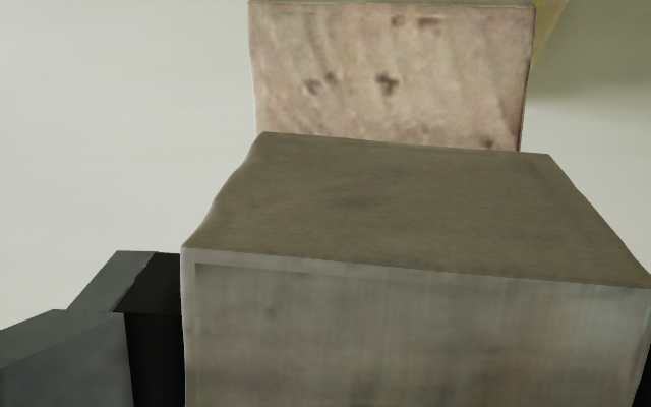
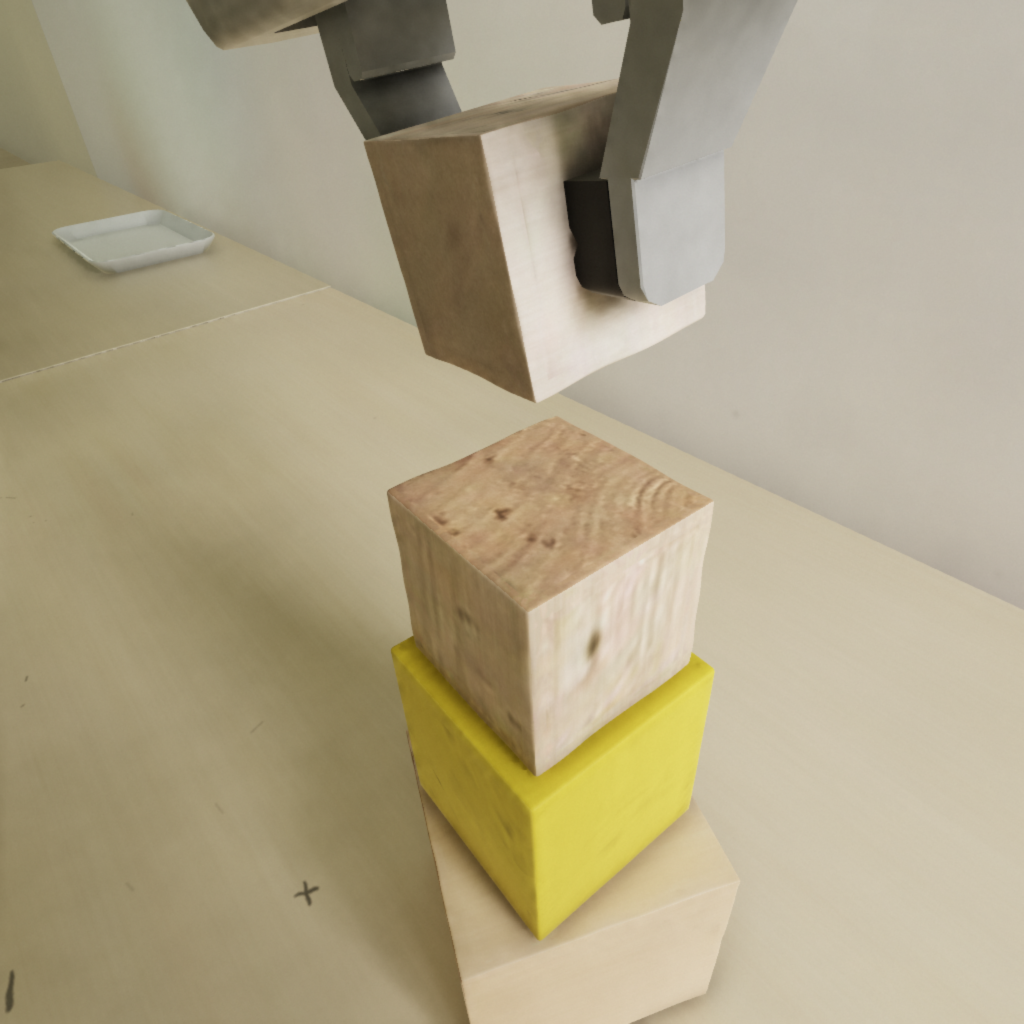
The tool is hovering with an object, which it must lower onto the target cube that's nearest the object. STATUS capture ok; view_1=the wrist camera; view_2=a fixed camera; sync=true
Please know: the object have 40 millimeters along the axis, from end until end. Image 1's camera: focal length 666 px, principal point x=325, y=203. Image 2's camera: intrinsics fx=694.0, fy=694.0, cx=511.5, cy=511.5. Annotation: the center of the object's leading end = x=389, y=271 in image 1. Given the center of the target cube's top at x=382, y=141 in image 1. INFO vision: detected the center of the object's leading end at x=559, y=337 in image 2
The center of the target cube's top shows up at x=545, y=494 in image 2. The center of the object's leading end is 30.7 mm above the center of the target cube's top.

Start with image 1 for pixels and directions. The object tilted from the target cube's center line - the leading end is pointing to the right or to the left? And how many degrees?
left, 6°

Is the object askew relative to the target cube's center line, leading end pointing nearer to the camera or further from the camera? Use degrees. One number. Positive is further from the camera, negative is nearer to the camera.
7

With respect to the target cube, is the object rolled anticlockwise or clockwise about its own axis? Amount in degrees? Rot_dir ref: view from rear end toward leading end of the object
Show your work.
Across its leading end, its midline runs from x=257, y=259 to x=525, y=283
Matched to the target cube, that would run from x=257, y=267 to x=526, y=276
So it's rolled about 4° clockwise
Answer: clockwise, 4°

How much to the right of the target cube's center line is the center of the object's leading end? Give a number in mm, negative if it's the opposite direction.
7.0

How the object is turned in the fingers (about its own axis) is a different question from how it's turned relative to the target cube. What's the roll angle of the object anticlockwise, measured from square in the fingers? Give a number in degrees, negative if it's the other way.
-3

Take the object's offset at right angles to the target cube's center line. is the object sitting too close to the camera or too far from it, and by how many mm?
too far from the camera, 7.3 mm

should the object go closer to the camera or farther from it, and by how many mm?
closer to the camera, 7.3 mm

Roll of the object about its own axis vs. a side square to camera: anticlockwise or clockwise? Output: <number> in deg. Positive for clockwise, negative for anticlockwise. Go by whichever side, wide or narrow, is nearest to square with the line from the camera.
7

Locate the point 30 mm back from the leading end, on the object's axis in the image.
x=392, y=395

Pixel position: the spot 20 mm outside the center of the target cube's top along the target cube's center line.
x=366, y=186

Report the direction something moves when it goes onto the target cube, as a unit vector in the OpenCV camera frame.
[0.20, -0.43, 0.88]

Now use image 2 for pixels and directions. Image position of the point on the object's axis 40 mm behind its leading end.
x=518, y=106

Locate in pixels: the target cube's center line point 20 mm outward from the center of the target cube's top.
x=543, y=410

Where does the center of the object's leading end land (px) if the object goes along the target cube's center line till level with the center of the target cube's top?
x=560, y=469

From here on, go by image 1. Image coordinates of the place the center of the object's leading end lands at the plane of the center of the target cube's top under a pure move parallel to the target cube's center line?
x=408, y=186
